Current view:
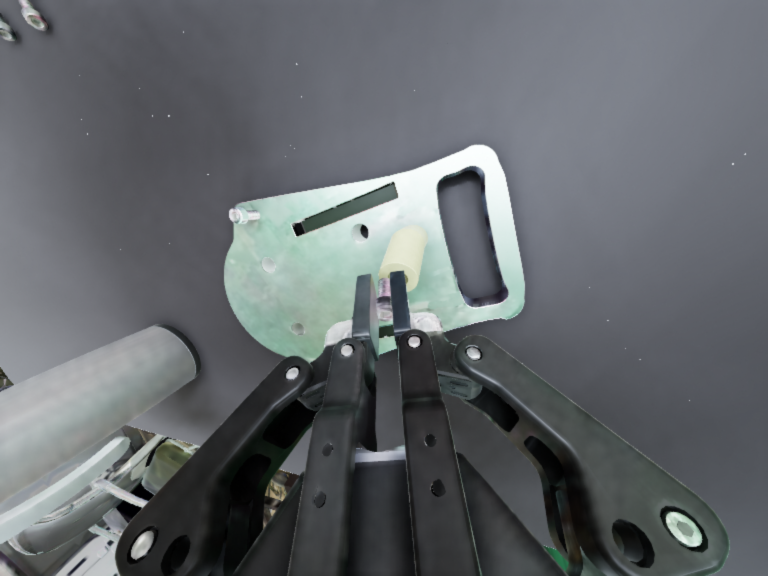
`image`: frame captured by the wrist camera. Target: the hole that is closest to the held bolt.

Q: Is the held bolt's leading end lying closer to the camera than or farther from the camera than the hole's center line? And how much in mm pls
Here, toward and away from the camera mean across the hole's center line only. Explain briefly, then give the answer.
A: Leading end at (385, 282), hole at (397, 278)
Gap along the axis ≈ 2.1 mm
Pushed straight in, it lands at (385, 280)
Its miss has a component of 4.9 px farther from the camera
Scale that way ≈ 1.23 px/mm
Offset = 4.9 / 1.23 = 4.0 mm
So: farther, 4.0 mm
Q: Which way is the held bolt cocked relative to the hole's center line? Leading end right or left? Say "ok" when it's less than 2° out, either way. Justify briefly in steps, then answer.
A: Leading end at (385, 282)
20 mm back along its center line: (385, 309)
If it were straight, that would be at (376, 309)
The difference has a component of 9.2 px right
At about 1.94 px/mm, that's 9.2 / 1.94 = 4.7 mm
Its tail end leans asin(4.7 / 20) = 14° that way, so its leading end points left
So: left
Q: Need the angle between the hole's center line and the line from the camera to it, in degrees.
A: 44°
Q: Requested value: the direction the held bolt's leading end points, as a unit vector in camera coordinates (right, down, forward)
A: [-0.02, -0.70, 0.71]
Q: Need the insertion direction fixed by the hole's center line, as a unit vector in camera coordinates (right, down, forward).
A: [0.23, -0.70, 0.68]
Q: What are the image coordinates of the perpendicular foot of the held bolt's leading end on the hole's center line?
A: (397, 281)
